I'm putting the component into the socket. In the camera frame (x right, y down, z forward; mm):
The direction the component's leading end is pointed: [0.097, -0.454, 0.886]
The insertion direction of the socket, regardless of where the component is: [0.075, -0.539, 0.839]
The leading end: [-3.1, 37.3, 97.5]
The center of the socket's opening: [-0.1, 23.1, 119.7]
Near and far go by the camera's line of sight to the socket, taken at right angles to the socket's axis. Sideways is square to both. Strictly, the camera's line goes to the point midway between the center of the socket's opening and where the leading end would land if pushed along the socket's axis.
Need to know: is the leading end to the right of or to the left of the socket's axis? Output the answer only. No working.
Left
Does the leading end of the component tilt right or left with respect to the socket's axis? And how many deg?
Right, 2°
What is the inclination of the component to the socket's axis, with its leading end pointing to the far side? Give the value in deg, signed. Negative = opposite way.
+5
